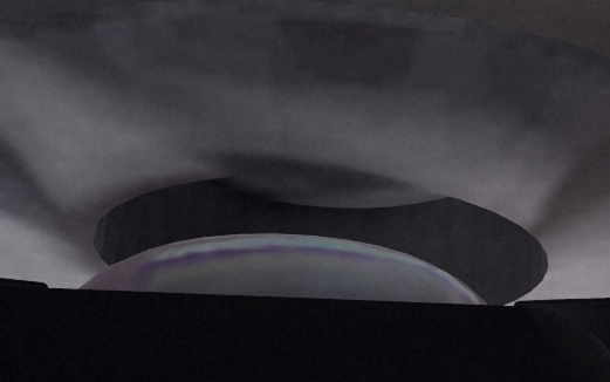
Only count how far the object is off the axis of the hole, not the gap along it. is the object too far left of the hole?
yes
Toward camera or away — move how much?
5.0 mm away from the camera.
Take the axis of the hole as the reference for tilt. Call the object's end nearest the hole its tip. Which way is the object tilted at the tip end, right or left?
Left
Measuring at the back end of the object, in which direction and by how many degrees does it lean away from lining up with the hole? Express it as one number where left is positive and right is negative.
-2°
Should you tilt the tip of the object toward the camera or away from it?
toward
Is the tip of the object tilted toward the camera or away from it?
away
